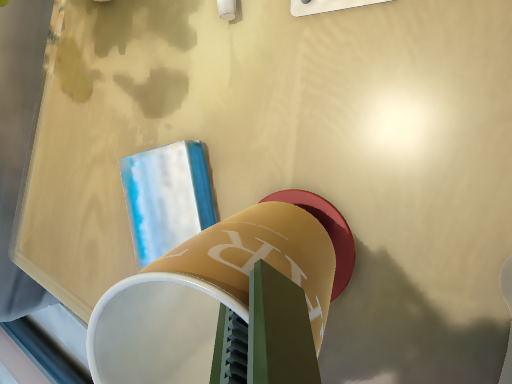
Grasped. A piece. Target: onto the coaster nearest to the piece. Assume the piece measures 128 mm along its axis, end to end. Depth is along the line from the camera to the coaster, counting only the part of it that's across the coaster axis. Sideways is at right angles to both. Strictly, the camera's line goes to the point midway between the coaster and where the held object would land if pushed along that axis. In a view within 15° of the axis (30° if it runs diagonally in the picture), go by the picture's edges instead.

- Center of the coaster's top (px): (292, 250)
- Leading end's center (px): (279, 254)
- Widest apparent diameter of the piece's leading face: 111 px
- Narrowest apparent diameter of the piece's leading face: 97 px
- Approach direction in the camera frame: [0.47, -0.06, 0.88]
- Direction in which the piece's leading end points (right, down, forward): [0.34, -0.23, 0.91]
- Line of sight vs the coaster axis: 26°
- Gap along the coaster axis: 2.02 cm
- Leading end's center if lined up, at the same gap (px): (281, 256)
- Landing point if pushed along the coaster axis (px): (291, 248)
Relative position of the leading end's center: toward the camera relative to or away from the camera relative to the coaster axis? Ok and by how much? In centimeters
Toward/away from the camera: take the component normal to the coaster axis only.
Away, 0.02 cm
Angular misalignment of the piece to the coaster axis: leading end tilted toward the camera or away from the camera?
Away
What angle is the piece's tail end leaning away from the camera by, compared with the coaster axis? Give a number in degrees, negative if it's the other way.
-2
